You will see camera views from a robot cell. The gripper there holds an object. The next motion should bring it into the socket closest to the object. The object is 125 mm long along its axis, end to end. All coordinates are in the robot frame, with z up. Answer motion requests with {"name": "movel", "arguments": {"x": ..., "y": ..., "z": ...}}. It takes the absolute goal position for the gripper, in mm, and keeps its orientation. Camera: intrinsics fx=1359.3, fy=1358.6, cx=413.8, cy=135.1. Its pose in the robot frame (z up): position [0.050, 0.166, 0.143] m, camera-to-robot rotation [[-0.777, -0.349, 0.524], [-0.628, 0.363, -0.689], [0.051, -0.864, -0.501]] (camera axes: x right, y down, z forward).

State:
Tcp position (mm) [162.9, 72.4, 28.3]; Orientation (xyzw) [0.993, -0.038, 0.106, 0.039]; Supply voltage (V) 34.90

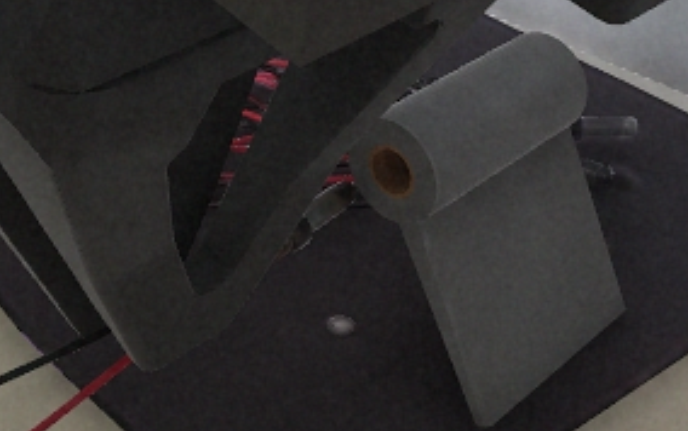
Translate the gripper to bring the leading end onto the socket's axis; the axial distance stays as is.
{"name": "movel", "arguments": {"x": 155.6, "y": 72.4, "z": 34.2}}

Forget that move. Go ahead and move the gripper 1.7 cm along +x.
{"name": "movel", "arguments": {"x": 179.9, "y": 72.4, "z": 28.3}}
